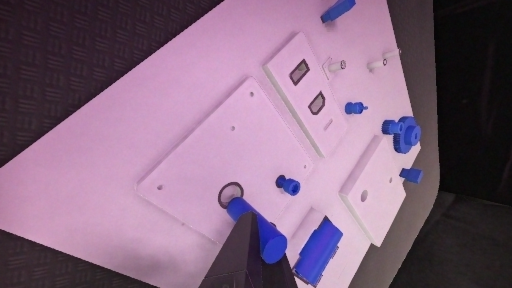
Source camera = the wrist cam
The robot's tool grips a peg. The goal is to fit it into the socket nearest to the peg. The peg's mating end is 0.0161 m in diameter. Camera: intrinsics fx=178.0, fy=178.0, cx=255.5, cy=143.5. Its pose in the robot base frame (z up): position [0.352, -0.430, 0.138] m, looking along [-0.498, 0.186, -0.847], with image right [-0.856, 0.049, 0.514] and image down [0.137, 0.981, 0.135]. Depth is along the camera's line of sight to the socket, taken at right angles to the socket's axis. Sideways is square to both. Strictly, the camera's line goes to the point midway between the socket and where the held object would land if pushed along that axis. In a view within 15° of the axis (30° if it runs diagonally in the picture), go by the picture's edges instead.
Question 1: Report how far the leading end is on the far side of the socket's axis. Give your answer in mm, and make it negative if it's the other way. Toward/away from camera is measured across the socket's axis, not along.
5.7
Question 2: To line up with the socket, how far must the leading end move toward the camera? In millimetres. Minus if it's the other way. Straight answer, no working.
5.7
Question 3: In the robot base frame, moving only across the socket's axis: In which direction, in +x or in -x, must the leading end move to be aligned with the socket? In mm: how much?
0.8 mm +x
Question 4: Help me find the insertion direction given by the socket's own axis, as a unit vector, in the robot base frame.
[0.00, 0.00, -1.00]
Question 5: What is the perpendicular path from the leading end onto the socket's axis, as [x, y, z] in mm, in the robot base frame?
[0.8, -6.5, 0.0]
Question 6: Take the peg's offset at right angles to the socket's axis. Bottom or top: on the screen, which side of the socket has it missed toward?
bottom
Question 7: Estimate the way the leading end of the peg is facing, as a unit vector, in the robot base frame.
[0.00, -0.03, -1.00]
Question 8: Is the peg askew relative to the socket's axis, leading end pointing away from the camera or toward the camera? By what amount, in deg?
1 degree toward
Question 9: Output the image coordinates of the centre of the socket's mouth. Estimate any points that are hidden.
(231, 195)
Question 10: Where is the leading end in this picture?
(236, 206)
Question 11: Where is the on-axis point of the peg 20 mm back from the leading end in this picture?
(248, 220)
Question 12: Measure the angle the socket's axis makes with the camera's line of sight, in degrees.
33
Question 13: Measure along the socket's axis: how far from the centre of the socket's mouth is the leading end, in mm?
6.2 mm
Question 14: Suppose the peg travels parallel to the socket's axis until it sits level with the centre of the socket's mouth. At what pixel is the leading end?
(232, 203)
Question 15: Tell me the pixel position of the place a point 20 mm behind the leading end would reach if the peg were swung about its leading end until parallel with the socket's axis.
(248, 219)
